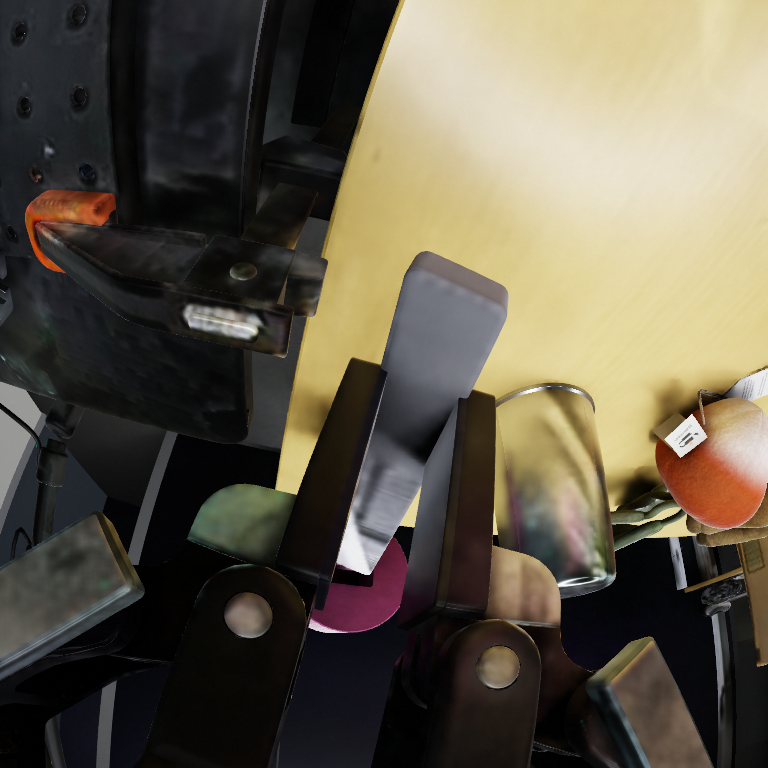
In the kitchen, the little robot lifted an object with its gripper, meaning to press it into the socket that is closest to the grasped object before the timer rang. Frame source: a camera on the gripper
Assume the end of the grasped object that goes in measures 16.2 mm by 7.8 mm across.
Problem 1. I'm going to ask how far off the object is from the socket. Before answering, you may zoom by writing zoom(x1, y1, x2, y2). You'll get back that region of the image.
zoom(310, 490, 440, 620)
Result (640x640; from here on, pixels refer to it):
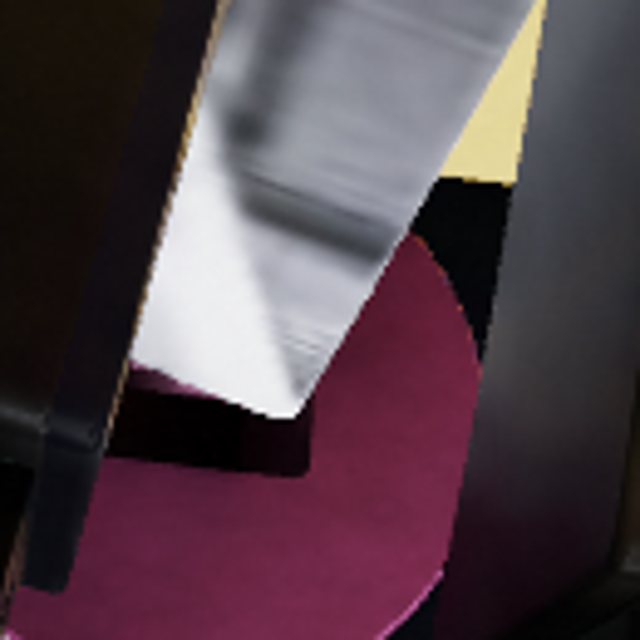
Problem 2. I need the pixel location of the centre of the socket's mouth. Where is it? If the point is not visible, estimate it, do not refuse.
(196, 401)
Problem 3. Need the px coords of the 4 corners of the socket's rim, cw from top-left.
(83, 320), (317, 352), (309, 479), (69, 450)
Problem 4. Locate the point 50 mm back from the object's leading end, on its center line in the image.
(324, 96)
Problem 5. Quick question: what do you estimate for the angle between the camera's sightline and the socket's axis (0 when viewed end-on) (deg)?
15°
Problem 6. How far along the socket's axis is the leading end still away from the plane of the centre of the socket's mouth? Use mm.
1.0 mm
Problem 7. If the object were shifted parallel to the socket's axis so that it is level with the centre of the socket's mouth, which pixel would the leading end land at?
(211, 352)
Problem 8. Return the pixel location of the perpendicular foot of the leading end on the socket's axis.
(198, 399)
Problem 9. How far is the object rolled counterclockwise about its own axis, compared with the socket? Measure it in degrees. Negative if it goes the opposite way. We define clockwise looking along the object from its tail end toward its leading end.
-16
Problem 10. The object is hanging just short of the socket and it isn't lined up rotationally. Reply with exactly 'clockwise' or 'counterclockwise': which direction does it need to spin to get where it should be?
counterclockwise
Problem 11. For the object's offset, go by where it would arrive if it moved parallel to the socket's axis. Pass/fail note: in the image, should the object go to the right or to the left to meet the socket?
To the left
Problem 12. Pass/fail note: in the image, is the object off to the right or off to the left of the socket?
Off to the right
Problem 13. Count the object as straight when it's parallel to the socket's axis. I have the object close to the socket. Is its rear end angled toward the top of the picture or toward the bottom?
Top
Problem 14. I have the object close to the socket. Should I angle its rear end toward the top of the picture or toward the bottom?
Bottom
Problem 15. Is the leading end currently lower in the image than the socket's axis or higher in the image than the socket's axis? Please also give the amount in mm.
higher, 4.2 mm
